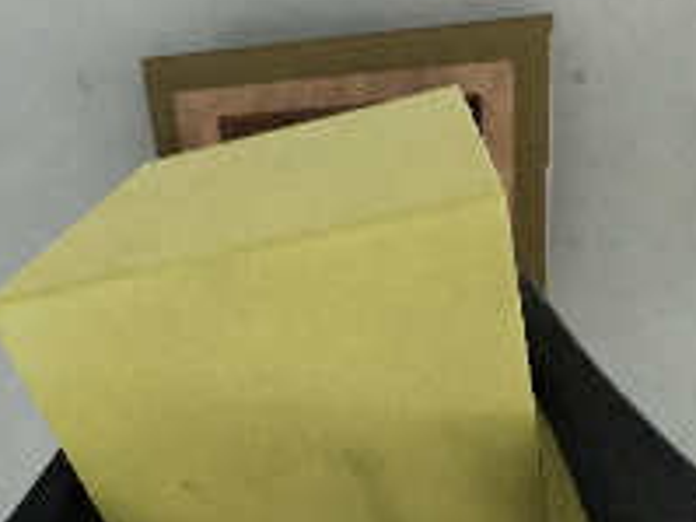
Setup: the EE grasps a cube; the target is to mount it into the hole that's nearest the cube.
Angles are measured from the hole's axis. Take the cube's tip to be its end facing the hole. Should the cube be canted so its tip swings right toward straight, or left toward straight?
Right
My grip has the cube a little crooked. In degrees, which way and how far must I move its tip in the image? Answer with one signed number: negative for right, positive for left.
-5°
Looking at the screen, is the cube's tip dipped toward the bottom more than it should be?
No
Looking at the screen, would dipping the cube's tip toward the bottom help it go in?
Yes
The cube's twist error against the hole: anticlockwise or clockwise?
The twist error is anticlockwise.
